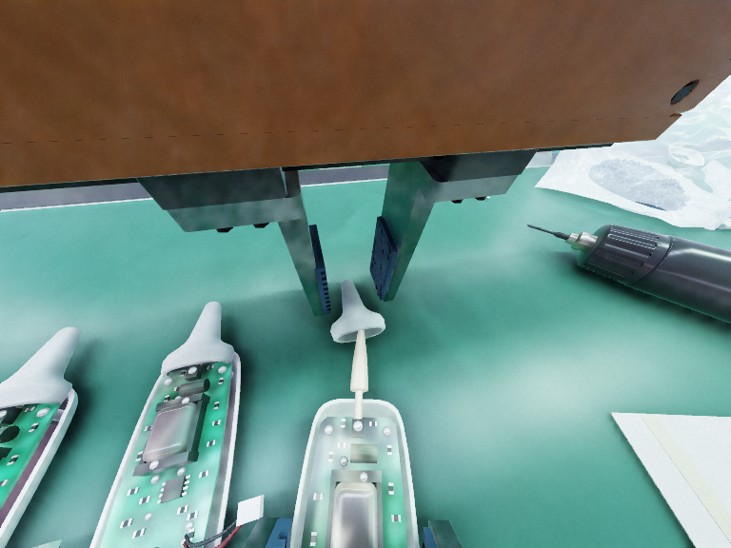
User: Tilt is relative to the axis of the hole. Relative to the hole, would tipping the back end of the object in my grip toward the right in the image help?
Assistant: Yes

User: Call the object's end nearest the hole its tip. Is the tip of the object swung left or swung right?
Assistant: It's swung right.

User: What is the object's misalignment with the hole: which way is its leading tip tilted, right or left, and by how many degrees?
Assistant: Right, 16 degrees

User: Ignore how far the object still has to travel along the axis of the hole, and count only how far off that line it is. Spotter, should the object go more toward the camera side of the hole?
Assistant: No
